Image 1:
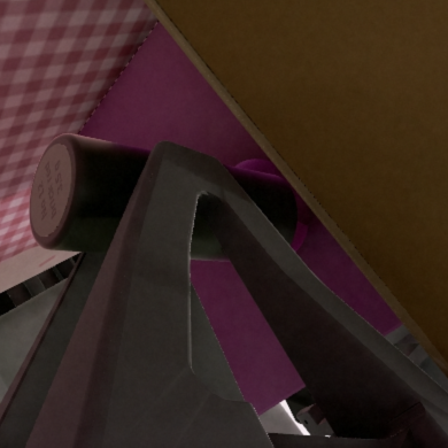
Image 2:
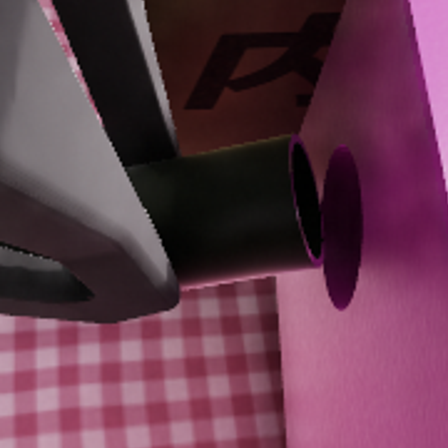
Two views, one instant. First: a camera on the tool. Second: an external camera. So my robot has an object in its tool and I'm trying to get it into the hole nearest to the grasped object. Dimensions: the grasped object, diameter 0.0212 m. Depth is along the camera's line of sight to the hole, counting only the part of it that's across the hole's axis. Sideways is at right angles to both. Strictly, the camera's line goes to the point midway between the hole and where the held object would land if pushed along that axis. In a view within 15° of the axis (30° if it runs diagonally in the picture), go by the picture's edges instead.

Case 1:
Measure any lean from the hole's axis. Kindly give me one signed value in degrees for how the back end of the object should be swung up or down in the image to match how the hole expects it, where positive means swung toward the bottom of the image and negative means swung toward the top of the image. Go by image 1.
+25°

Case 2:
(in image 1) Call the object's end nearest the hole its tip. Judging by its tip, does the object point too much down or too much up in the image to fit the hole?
down

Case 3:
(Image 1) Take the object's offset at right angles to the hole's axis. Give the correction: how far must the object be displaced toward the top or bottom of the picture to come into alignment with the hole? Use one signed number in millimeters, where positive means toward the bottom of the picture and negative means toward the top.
-2 mm

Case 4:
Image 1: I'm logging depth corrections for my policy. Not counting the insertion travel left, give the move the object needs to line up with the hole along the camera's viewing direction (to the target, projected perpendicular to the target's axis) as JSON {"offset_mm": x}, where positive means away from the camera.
{"offset_mm": 4}

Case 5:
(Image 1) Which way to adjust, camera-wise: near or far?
Far.

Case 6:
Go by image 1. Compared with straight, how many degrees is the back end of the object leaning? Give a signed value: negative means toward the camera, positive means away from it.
+5°
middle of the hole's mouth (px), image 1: (262, 210)
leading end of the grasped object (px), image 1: (265, 218)
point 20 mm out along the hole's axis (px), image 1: (214, 234)
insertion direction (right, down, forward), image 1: [0.55, -0.14, 0.82]
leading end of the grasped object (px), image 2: (307, 200)
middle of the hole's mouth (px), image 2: (339, 226)
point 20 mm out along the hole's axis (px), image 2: (213, 224)
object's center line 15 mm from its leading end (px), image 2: (217, 216)
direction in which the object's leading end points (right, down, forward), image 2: [0.96, -0.19, -0.23]
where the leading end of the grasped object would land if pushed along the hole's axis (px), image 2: (341, 200)
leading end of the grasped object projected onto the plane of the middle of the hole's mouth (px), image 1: (276, 212)
